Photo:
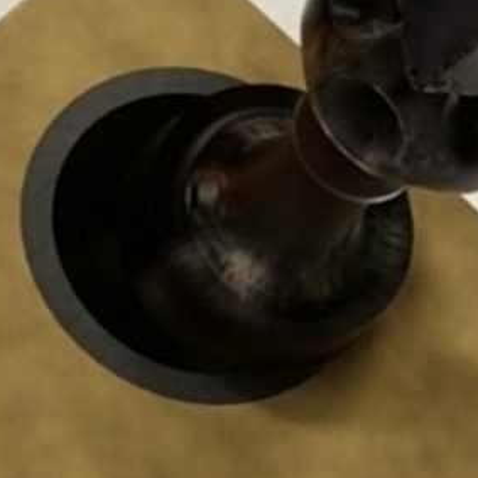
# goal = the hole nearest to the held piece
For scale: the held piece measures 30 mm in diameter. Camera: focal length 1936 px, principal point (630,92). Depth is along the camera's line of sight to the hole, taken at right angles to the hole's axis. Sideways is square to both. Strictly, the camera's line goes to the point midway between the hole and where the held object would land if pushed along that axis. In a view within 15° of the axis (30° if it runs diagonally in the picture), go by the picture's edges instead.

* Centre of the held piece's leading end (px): (253,242)
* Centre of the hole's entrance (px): (204,229)
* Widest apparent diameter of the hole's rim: 307 px
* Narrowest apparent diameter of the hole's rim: 266 px
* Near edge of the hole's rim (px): (105,330)
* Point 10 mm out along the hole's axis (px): (239,191)
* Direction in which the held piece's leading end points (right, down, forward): [-0.52, 0.43, 0.73]
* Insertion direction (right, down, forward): [-0.52, 0.44, 0.74]

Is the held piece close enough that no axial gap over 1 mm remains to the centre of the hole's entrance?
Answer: Yes
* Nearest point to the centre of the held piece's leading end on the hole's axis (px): (206,227)
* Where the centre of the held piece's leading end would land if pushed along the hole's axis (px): (251,244)
